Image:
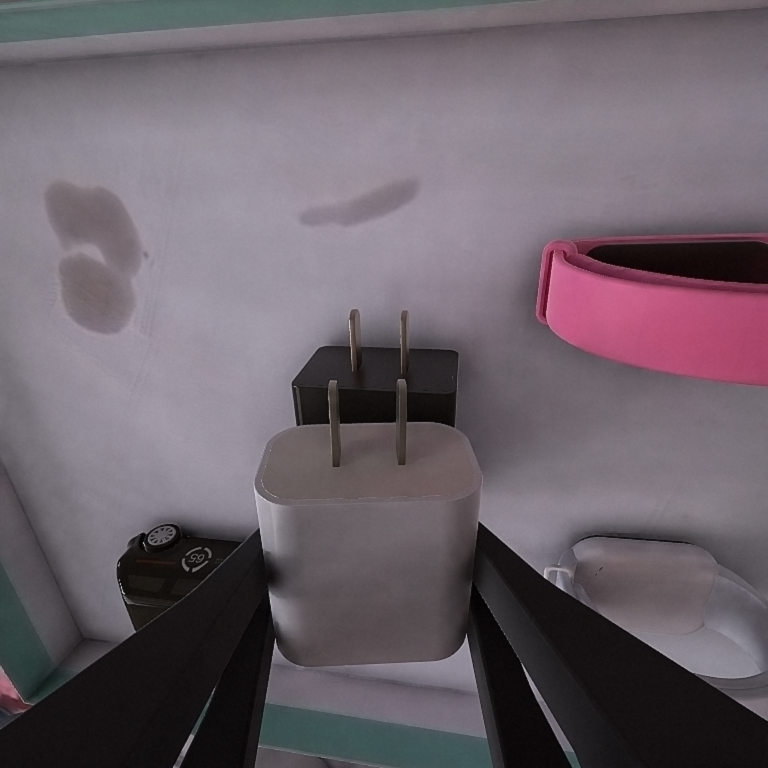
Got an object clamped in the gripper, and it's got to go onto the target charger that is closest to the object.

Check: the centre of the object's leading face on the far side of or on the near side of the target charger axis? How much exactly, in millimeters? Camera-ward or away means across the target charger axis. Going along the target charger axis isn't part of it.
0.3 mm to the near side

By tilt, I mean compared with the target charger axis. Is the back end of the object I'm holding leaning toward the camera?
Yes.

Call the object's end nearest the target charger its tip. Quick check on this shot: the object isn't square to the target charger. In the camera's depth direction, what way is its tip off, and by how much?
Away from the camera, 4°

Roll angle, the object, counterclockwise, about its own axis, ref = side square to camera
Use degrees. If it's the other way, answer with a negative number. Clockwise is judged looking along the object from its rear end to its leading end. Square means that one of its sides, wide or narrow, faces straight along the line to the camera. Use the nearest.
-1
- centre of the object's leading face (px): (368, 497)
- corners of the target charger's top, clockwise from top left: (291, 385), (454, 395), (445, 561), (309, 545)
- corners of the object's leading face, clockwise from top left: (289, 424), (444, 420), (435, 559), (302, 564)
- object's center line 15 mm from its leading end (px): (370, 541)
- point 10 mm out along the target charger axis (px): (365, 504)
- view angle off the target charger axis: 39°
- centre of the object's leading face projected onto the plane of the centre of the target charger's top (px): (374, 478)
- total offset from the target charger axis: 0.4 mm
